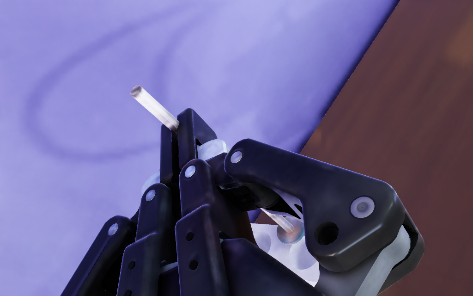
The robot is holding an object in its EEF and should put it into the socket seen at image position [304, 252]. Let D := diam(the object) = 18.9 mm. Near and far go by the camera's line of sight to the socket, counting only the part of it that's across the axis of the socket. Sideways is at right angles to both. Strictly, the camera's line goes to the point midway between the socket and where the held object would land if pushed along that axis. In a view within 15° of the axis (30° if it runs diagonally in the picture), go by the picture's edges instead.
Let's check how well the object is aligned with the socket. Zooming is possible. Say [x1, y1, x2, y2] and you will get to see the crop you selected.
[250, 170, 360, 280]
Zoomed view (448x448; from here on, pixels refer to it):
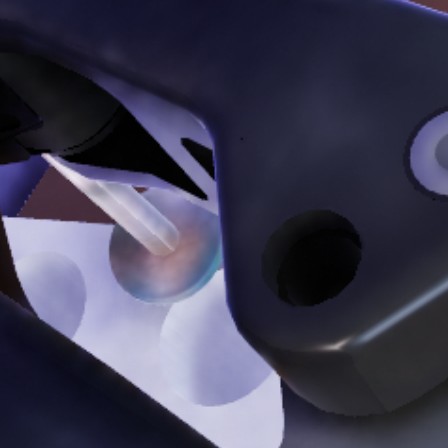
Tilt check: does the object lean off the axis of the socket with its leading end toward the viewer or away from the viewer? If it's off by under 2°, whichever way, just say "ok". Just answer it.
Away
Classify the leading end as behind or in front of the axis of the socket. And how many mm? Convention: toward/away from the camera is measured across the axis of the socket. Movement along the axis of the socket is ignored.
Behind, 12.1 mm
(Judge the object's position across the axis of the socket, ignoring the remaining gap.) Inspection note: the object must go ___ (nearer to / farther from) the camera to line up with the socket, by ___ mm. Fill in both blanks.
Nearer to, 12.1 mm
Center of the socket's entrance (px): (221, 335)
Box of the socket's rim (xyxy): [158, 268, 287, 406]
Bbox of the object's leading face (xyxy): [113, 186, 228, 306]
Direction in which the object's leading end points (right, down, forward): [0.54, 0.53, 0.66]
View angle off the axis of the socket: 38.6°
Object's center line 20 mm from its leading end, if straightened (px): (97, 181)
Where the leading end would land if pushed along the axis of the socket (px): (194, 266)
